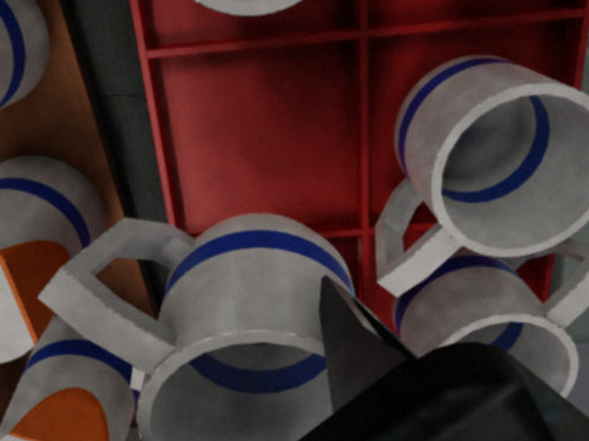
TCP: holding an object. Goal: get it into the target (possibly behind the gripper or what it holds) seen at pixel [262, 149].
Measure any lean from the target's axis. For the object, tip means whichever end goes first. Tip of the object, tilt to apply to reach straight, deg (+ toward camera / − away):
-4°
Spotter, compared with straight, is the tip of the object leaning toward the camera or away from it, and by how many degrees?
Toward the camera, 4°
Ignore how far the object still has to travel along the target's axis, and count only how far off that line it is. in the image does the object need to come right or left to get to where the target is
right
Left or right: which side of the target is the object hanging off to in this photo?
left
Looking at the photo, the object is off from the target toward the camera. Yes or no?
No
